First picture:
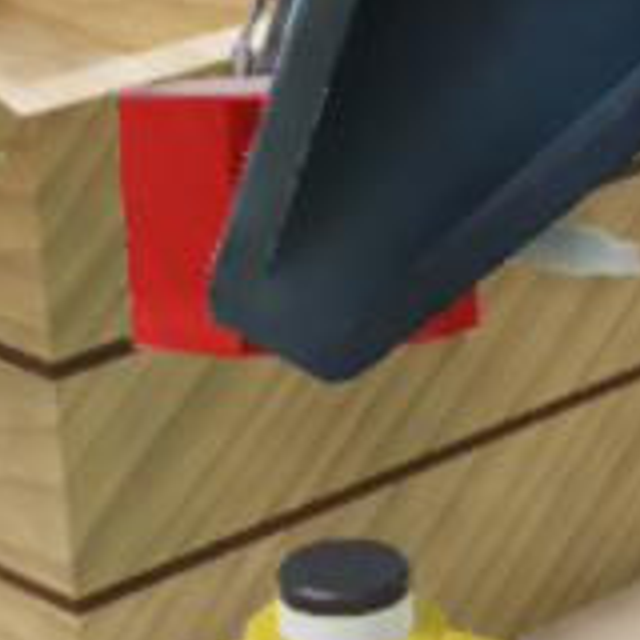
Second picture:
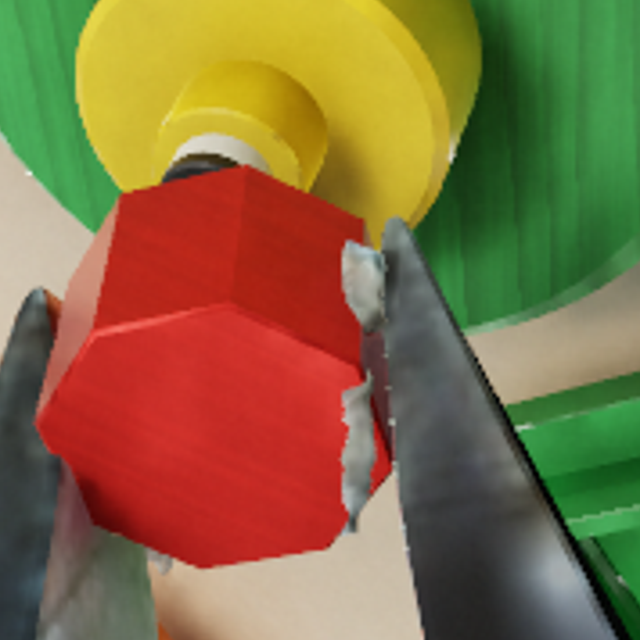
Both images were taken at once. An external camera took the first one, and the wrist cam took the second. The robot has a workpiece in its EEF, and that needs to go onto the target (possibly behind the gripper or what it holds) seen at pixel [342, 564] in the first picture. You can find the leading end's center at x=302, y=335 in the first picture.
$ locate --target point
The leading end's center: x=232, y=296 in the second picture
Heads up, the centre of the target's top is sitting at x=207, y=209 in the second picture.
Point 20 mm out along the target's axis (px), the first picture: x=325, y=243
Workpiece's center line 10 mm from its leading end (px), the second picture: x=220, y=396
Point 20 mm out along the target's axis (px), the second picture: x=109, y=391
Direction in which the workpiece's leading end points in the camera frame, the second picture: [0.11, -0.61, 0.79]
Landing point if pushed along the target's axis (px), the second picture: x=285, y=189
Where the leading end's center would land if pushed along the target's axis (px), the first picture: x=313, y=521
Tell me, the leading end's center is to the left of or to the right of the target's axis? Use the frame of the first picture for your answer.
Left
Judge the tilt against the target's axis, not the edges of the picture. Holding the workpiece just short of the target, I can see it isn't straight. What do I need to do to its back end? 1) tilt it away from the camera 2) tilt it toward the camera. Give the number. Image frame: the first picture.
2
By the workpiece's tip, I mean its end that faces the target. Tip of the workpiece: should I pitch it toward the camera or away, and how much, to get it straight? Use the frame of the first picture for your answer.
Away, 14°
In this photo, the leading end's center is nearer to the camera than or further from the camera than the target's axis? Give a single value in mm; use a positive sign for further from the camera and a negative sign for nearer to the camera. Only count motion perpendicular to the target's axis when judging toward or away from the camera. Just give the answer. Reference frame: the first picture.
+6
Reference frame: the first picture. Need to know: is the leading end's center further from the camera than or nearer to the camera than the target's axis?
Further
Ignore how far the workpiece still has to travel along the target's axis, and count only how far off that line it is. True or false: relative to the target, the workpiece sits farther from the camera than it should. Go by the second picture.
False
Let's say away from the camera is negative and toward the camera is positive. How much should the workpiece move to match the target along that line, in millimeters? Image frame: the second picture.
-5 mm
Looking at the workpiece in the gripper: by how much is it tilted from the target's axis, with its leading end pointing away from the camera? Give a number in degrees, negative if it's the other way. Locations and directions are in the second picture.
+8
